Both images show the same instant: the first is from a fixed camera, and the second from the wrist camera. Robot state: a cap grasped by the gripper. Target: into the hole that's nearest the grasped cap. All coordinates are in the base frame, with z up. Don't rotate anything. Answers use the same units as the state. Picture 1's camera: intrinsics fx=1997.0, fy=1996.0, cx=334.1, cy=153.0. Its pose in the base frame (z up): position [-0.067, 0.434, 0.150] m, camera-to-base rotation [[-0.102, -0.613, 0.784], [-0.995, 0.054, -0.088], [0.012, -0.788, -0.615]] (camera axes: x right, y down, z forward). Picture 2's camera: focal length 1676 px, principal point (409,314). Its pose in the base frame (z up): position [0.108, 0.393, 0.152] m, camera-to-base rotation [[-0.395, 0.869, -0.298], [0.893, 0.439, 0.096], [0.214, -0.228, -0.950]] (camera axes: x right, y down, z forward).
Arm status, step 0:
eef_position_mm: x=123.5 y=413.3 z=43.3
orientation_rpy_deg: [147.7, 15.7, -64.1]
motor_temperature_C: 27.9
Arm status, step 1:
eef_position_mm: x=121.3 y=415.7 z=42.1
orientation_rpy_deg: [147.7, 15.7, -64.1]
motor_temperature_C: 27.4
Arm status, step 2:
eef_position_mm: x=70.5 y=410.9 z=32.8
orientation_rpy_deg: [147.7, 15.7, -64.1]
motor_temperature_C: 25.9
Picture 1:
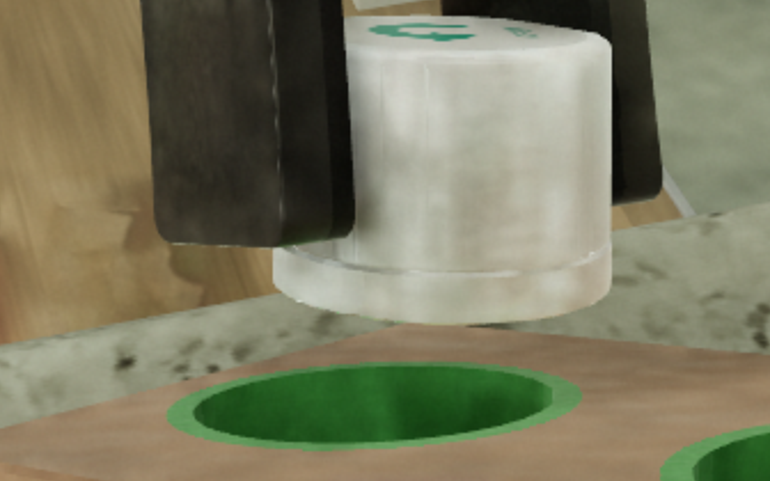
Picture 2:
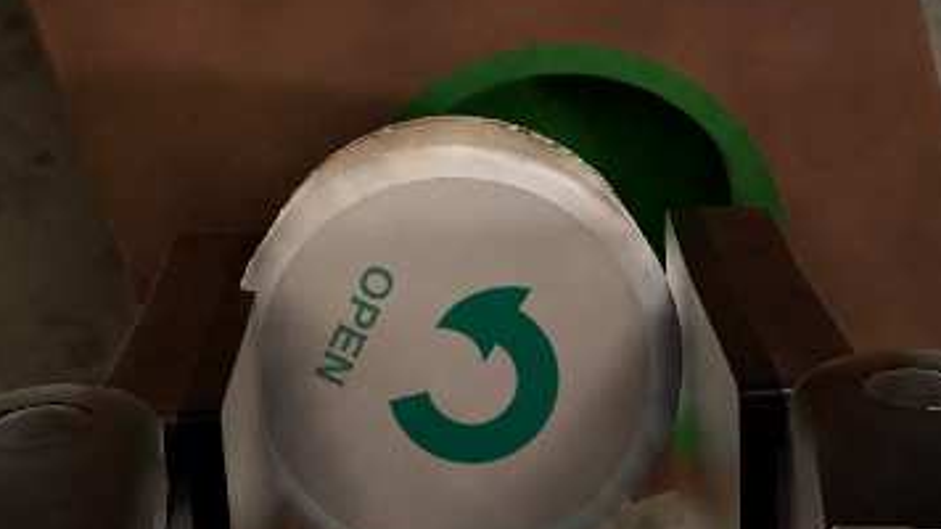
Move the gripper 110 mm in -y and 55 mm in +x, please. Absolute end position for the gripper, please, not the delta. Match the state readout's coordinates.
x=125.5 y=300.9 z=32.8

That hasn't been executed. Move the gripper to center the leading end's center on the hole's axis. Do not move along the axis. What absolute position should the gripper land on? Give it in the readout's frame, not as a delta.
x=66.2 y=418.1 z=35.6

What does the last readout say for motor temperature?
25.9 C
